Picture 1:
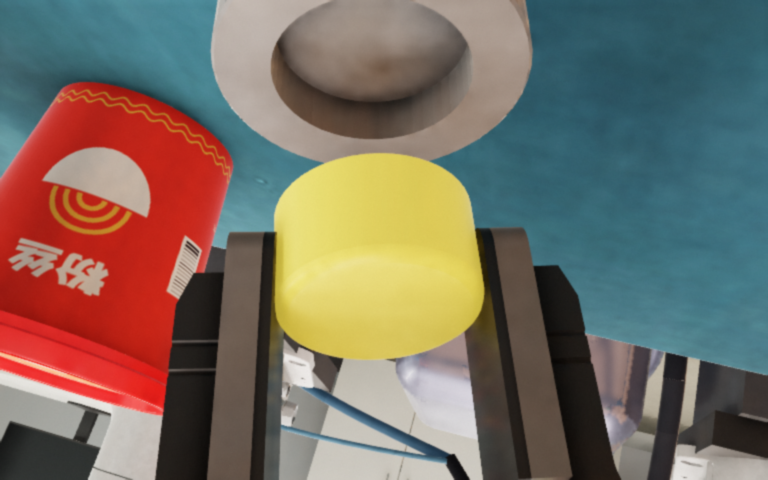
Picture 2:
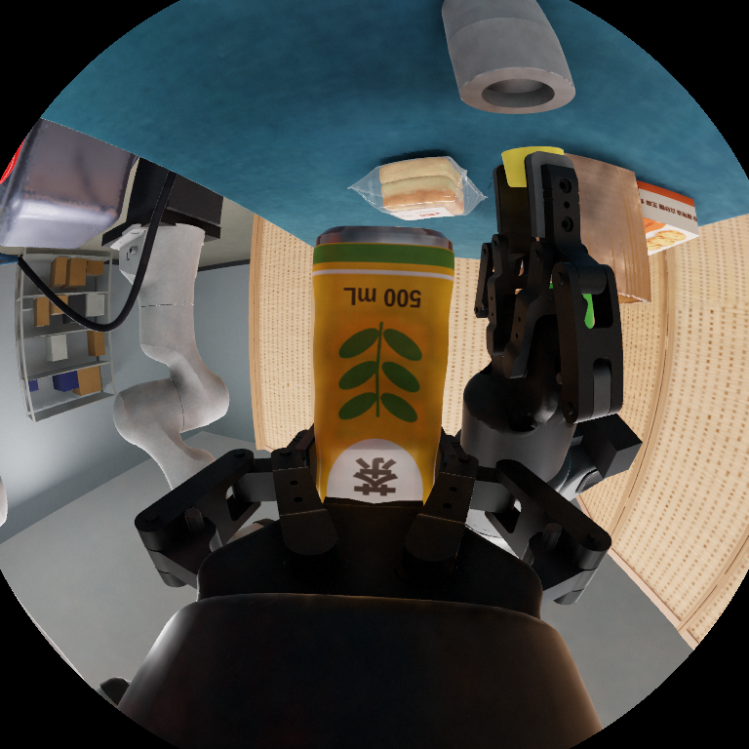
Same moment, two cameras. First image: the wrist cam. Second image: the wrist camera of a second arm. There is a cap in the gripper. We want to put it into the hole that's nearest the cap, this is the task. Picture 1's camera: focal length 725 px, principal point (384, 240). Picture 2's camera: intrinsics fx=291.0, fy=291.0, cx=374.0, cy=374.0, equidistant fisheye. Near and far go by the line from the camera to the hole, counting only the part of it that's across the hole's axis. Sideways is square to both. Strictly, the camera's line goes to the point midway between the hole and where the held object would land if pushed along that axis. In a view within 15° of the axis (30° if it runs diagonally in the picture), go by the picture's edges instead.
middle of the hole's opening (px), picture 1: (372, 75)
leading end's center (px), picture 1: (373, 219)
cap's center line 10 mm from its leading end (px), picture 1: (377, 272)
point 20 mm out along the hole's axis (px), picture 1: (372, 164)
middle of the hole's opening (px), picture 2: (518, 94)
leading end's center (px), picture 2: (532, 151)
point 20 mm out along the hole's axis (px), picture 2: (525, 129)
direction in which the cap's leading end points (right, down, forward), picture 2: [-0.23, -0.84, -0.49]
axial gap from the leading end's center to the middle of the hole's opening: 32 mm
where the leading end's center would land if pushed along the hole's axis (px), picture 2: (520, 95)
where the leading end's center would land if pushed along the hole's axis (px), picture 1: (373, 69)

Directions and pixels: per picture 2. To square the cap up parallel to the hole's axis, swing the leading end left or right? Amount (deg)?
3° right

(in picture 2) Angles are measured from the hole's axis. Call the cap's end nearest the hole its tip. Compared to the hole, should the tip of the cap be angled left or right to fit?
Right.

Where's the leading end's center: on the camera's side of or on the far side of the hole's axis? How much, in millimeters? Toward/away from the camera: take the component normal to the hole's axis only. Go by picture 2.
1 mm to the far side

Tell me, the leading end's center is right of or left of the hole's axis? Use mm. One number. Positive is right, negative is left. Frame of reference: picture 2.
1

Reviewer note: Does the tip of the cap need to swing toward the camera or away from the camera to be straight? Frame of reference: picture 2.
The tip needs to swing 6° away from the camera.

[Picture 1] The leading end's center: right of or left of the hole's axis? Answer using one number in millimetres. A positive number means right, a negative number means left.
0
